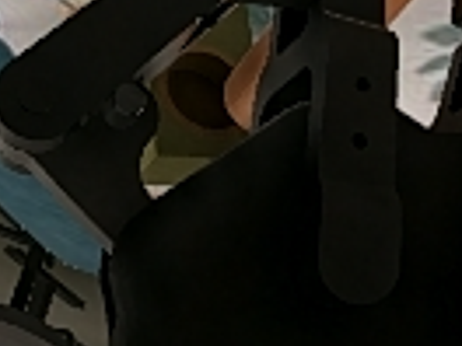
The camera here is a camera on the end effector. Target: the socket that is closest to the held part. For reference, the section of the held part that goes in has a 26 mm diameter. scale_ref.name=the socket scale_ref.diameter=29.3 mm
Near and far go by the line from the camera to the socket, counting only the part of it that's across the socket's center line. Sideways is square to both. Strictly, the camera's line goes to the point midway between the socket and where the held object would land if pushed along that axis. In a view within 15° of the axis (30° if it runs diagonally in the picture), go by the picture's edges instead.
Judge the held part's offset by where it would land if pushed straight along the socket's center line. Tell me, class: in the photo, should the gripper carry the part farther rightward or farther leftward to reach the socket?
It should carry it farther leftward.
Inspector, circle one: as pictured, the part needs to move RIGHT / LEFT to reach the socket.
Left
